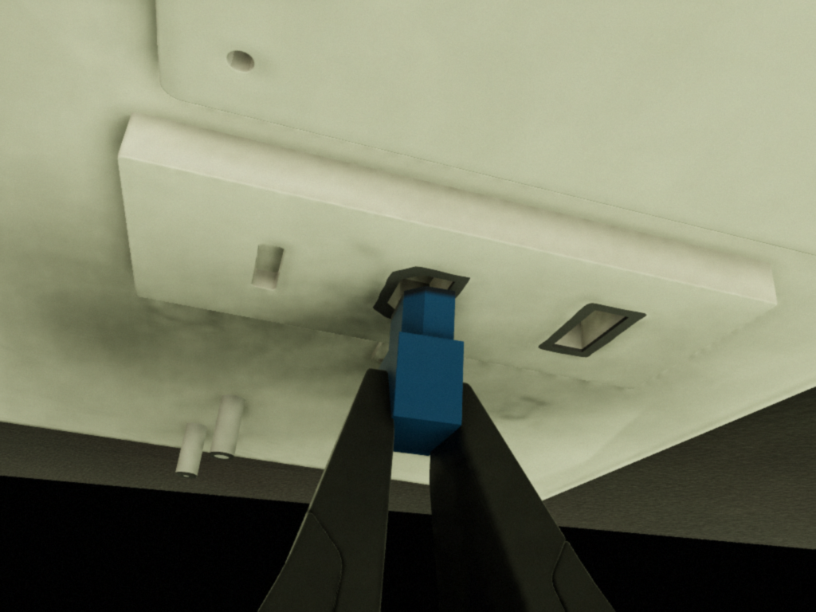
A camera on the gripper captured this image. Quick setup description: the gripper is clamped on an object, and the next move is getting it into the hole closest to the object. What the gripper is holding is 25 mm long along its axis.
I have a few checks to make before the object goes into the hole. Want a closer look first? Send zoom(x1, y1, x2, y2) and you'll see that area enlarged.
zoom(250, 190, 550, 490)
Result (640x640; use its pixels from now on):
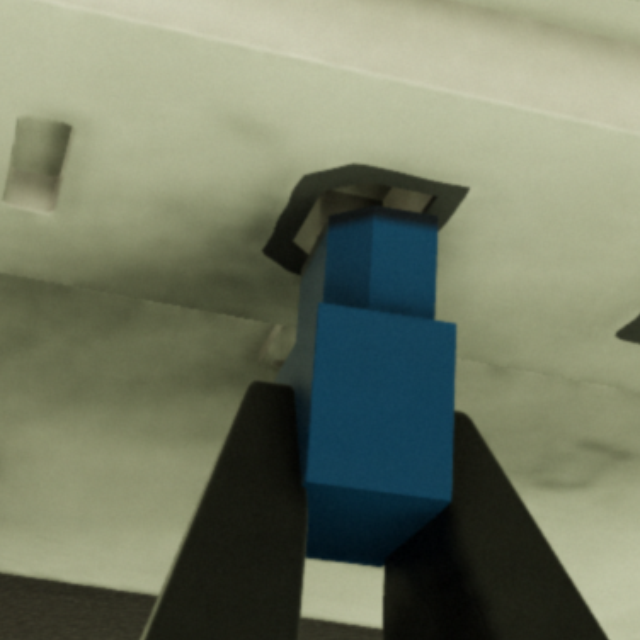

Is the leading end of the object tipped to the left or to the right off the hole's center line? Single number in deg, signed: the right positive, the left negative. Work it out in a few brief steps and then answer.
Leading end at (363, 251)
20 mm back along its center line: (350, 465)
If it were straight, that would be at (345, 464)
The difference has a component of 4.9 px to the right
At about 12.02 px/mm, that's 4.9 / 12.02 = 0.4 mm
Its back end leans asin(0.4 / 20) = 1° that way, so its leading end points to the left
Final answer: -1

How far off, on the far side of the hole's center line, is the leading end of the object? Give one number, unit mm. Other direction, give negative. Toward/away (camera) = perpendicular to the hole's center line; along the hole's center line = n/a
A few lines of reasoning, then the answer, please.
Leading end at (363, 251), hole at (355, 229)
Gap along the axis ≈ 3.1 mm
Pushed straight in, it lands at (365, 220)
Its miss has a component of 10.0 px nearer to the camera
Scale that way ≈ 5.11 px/mm
Offset = 10.0 / 5.11 = 2.0 mm
Final answer: -2.0

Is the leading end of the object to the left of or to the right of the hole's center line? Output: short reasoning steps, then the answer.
Leading end at (363, 251), hole at (355, 229)
Gap along the axis ≈ 3.1 mm
Pushed straight in, it lands at (365, 220)
Its miss has a component of 8.8 px to the right
Scale that way ≈ 11.05 px/mm
Offset = 8.8 / 11.05 = 0.8 mm
Final answer: right

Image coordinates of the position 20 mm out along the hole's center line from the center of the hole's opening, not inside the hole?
(338, 436)

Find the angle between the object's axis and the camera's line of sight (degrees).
63°
